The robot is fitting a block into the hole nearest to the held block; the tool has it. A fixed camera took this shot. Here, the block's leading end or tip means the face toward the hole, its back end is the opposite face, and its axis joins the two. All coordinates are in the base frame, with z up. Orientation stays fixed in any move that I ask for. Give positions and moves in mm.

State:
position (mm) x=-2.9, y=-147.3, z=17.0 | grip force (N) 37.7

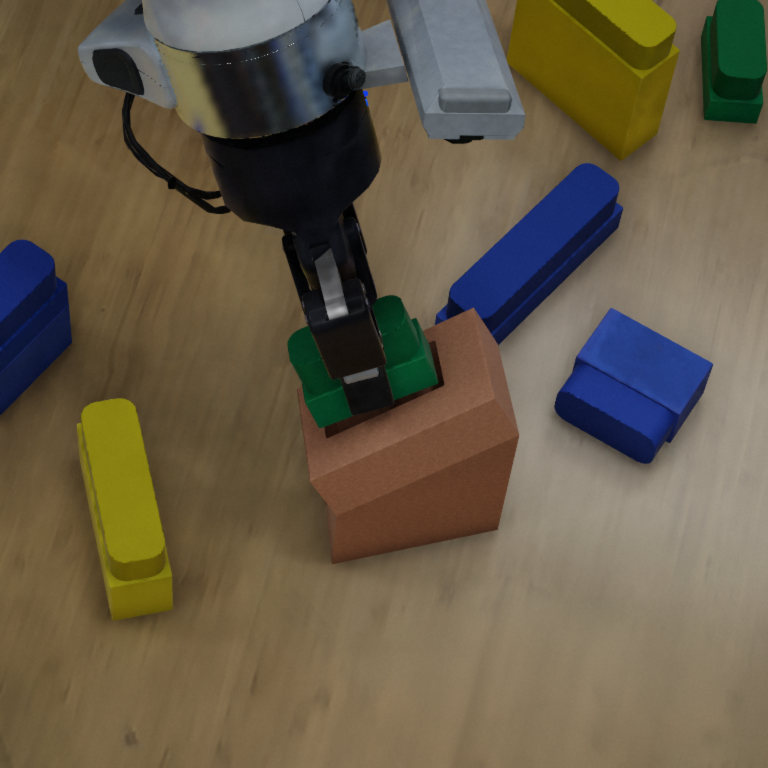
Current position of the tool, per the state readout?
x=-2.9, y=-147.3, z=17.0
